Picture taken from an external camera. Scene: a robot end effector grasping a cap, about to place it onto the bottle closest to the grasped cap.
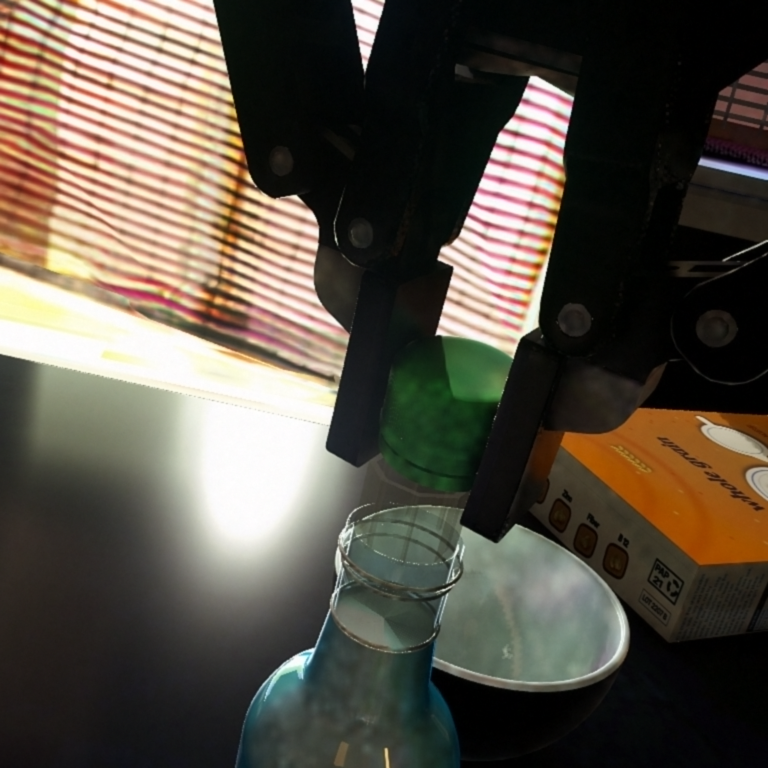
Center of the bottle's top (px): (421, 472)
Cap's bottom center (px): (442, 449)
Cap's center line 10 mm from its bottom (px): (453, 406)
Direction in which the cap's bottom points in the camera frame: [-0.16, 0.84, 0.53]
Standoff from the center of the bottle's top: 0.56 cm
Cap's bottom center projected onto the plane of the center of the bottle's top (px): (435, 475)
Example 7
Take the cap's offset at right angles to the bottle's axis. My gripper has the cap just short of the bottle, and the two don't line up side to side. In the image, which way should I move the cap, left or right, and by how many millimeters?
Left, 2.8 mm
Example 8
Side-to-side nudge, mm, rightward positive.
-2.8 mm
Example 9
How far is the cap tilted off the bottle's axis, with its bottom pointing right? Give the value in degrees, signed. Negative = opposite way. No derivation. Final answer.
1
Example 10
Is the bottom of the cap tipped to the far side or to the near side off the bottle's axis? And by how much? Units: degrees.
13° to the far side
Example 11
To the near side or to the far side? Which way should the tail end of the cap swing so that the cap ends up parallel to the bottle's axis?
Far side
